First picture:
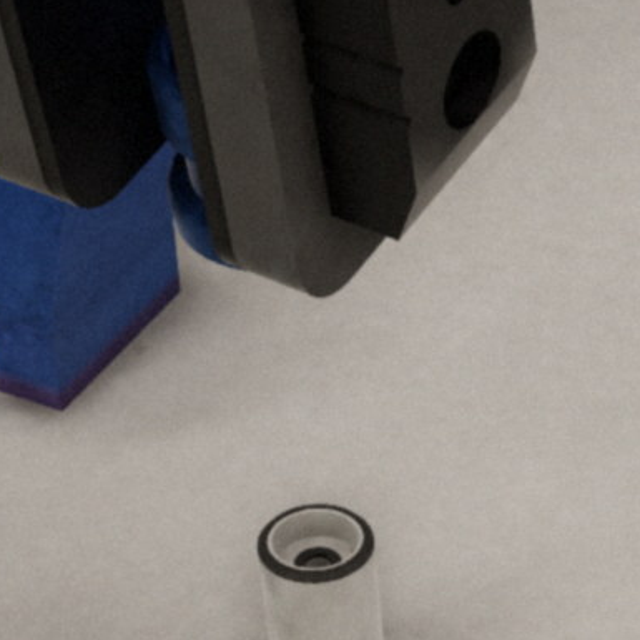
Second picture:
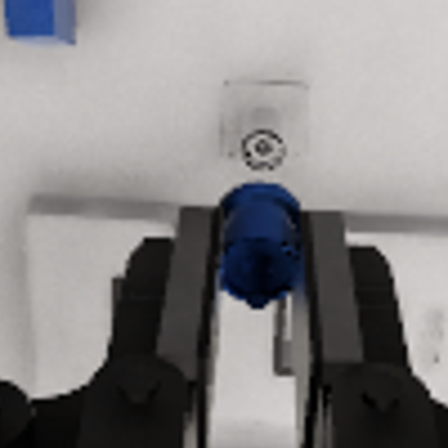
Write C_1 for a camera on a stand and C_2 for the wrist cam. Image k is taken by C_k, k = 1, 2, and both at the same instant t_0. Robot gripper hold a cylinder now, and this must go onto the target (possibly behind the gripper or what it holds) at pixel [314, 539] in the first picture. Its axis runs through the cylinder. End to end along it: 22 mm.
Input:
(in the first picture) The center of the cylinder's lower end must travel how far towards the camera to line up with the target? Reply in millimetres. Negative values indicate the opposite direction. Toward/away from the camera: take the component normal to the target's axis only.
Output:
-0.1
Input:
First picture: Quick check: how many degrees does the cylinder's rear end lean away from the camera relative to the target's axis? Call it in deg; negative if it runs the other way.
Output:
-9
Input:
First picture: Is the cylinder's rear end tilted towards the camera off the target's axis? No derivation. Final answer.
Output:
yes
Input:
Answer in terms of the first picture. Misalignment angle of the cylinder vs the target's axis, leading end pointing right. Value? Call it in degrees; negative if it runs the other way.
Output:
+5
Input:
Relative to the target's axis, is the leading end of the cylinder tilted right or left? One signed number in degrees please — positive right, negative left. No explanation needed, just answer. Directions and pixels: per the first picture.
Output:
+5
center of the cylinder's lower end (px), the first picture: (281, 202)
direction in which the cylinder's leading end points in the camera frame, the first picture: [0.11, 0.67, 0.74]
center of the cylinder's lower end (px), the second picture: (258, 215)
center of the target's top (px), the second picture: (262, 151)
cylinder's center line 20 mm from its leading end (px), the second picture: (257, 291)
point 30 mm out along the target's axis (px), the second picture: (258, 216)
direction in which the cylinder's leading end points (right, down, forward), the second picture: [0.05, -0.46, 0.88]
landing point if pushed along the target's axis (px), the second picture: (262, 152)
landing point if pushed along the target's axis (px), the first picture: (314, 539)
